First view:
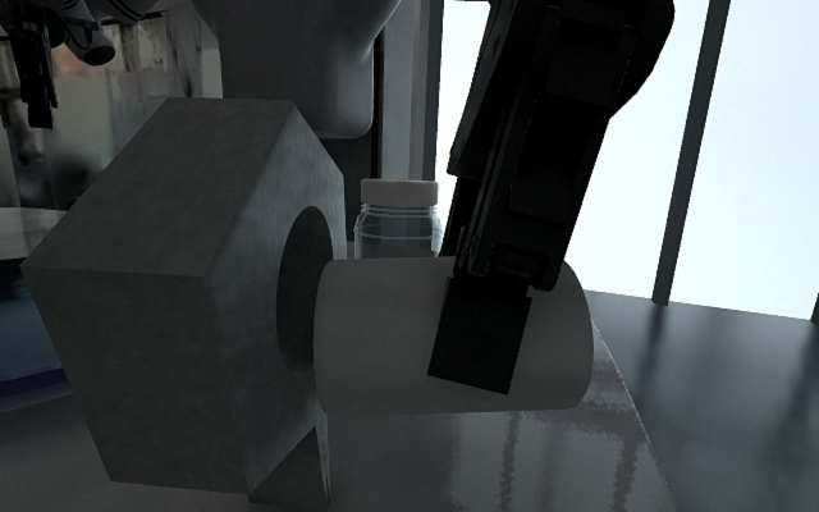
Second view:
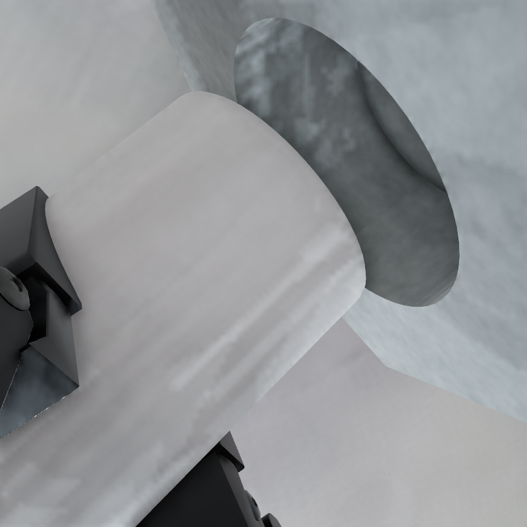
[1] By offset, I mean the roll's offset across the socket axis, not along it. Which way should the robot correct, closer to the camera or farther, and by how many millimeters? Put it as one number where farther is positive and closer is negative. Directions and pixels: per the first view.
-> -6 mm
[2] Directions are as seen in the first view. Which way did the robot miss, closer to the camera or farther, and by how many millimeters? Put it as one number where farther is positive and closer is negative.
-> +6 mm
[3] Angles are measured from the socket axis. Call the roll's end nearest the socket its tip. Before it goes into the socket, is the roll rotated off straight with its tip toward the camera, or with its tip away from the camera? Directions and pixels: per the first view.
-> It's rotated with its tip toward the camera.
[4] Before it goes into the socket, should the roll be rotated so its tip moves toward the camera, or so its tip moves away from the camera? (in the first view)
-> It should be rotated so its tip moves away from the camera.
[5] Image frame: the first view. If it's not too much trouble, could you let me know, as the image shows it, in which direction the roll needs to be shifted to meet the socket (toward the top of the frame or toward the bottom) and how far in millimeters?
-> Toward the top of the frame, 12 mm
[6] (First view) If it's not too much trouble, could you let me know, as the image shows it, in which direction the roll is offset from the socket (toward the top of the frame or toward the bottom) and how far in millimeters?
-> Toward the bottom of the frame, 12 mm
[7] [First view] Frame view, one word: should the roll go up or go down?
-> up
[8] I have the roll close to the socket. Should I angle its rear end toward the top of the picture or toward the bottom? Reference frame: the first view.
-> Bottom
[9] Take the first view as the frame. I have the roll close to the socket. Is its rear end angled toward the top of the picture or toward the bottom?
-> Top
